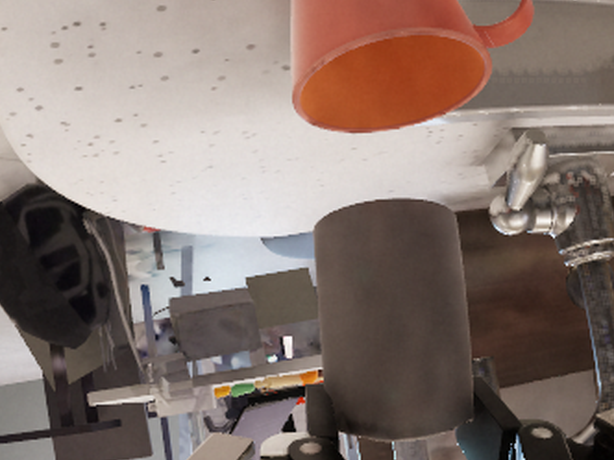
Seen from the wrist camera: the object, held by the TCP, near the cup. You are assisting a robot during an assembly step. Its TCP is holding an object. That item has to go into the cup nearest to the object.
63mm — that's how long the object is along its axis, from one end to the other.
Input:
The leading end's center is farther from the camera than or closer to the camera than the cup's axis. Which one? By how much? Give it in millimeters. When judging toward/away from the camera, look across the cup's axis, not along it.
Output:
Farther, 17.9 mm

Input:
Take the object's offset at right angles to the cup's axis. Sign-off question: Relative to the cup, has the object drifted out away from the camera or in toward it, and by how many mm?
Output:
Out away from the camera, 17.9 mm

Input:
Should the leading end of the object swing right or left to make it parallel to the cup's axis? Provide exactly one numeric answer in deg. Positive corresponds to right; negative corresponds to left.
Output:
-5

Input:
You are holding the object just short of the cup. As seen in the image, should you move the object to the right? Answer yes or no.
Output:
Yes

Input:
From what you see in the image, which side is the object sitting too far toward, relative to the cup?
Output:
The left

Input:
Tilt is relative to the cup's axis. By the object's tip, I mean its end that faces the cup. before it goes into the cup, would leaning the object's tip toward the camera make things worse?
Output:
no

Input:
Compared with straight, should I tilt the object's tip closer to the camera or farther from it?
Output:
Closer to the camera.
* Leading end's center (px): (384, 224)
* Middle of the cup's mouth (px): (394, 89)
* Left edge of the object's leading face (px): (314, 233)
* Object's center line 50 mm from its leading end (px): (399, 393)
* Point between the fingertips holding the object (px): (393, 403)
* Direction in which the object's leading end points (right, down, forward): [-0.05, -0.99, 0.14]
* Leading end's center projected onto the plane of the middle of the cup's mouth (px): (361, 123)
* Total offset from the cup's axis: 21.6 mm
